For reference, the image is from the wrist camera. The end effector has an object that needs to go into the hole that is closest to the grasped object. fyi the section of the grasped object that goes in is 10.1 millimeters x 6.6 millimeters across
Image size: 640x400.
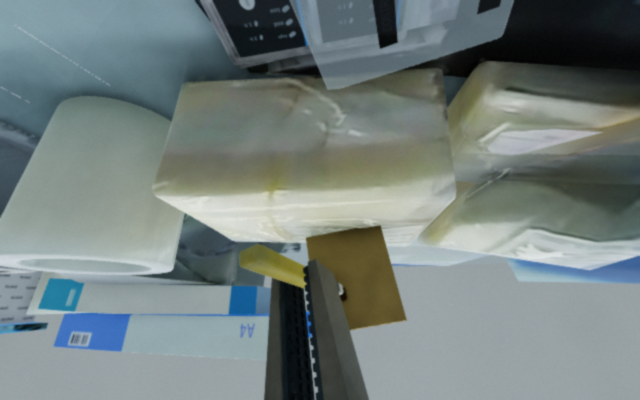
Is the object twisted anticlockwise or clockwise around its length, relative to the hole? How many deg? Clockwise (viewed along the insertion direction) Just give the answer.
Anticlockwise, 5°

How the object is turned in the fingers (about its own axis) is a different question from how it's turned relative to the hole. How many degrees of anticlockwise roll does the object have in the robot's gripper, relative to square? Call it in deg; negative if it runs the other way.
-2

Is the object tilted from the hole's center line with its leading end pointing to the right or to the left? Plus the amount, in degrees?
Right, 19°

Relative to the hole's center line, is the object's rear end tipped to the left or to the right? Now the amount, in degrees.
Left, 19°

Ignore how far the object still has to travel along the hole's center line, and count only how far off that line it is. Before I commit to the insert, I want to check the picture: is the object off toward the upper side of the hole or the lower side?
It's off toward the upper side in the picture.

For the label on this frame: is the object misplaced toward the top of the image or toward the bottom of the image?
Top

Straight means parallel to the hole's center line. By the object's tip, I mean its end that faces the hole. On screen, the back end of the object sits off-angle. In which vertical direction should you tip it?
Down

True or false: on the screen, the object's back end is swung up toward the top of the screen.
True

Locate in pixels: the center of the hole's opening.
x=336, y=294

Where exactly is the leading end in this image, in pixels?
x=336, y=291

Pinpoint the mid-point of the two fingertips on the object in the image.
x=304, y=281

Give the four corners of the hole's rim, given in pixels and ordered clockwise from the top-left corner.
x=325, y=288, x=344, y=284, x=347, y=300, x=327, y=303

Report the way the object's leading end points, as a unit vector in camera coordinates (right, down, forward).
[0.44, 0.45, 0.78]

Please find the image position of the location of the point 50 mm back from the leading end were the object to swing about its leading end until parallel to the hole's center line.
x=329, y=286

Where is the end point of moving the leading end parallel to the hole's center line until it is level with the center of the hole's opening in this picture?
x=337, y=291
